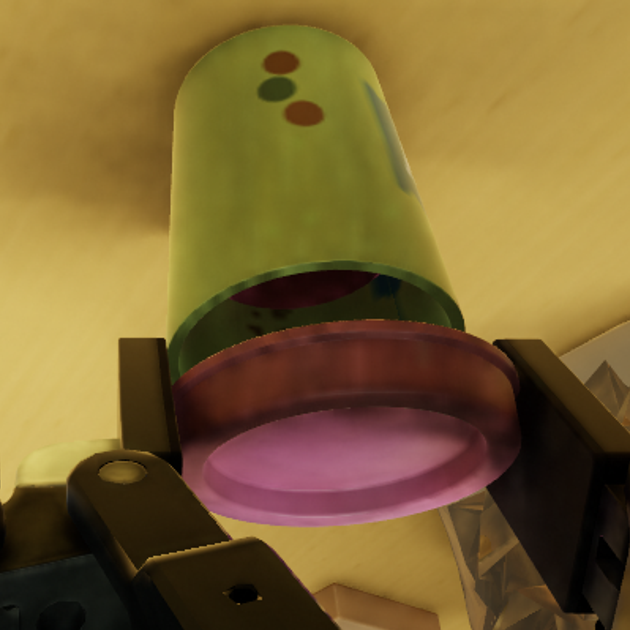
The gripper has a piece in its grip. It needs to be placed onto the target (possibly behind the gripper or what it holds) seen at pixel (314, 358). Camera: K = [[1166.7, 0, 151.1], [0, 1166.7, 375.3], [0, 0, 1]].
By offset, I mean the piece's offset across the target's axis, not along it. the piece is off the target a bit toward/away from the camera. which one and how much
toward, 6.5 mm

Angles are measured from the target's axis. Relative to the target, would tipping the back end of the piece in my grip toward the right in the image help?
Yes

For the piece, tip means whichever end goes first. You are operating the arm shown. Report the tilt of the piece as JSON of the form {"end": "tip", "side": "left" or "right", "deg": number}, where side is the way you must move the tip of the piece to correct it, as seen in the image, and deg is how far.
{"end": "tip", "side": "left", "deg": 2}

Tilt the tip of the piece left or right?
Left

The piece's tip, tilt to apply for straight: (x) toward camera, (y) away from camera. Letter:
y

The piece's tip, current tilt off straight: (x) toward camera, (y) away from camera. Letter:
x

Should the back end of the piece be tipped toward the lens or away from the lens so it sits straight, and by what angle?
Toward the lens, 8°

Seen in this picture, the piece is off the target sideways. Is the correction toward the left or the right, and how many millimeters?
Toward the left, 2.0 mm

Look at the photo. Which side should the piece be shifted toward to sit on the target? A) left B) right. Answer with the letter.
A
